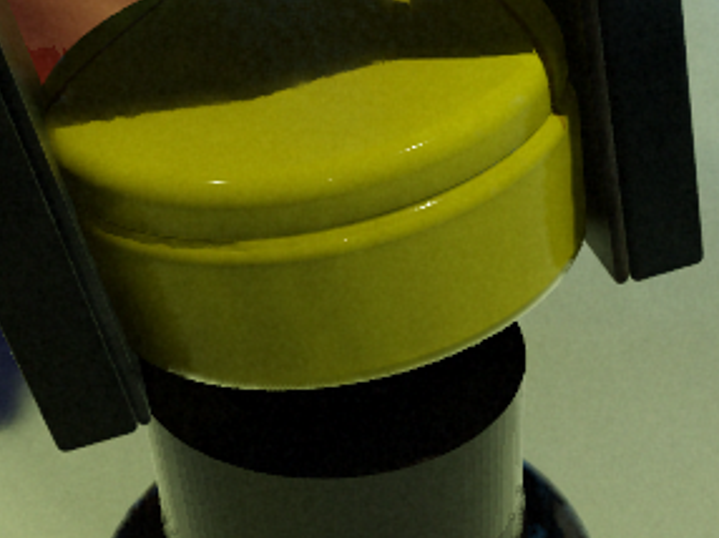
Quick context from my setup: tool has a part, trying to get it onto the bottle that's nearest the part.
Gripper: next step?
Swing the part's back end 8.1° to the right and 2.8° nearer to the camera, pivoting on its bottom. Move the part 1.8 mm to the left and 3.1 mm nearer to the camera. Then push it straight on.
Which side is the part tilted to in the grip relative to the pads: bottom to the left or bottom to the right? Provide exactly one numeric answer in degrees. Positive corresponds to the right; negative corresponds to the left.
-0.9
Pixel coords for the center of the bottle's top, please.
(332, 349)
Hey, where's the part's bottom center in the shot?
(343, 240)
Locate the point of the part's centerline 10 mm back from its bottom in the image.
(314, 124)
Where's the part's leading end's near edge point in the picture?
(356, 383)
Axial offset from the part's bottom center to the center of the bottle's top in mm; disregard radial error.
8.3 mm
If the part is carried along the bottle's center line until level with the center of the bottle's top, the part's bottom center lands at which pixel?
(351, 325)
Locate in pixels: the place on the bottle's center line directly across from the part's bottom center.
(323, 263)
